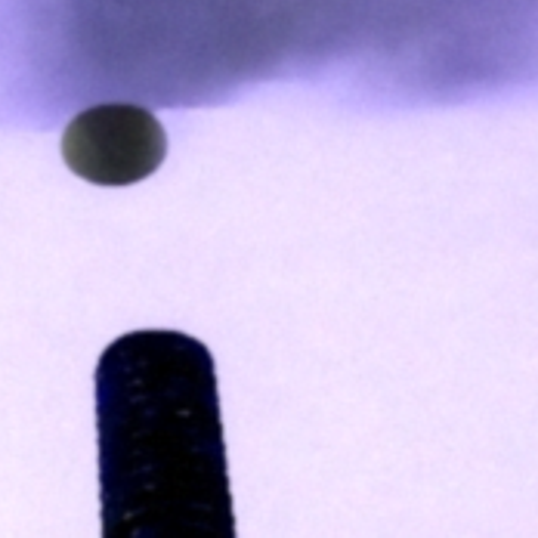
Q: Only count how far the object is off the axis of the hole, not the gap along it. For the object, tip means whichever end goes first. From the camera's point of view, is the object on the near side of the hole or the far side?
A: The near side.
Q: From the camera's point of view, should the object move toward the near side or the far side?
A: Toward the far side.
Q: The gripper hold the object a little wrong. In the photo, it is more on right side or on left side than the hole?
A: Right side
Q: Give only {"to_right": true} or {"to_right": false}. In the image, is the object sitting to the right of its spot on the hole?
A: {"to_right": true}
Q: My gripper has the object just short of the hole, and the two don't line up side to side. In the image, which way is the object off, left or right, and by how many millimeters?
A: Right, 1.7 mm
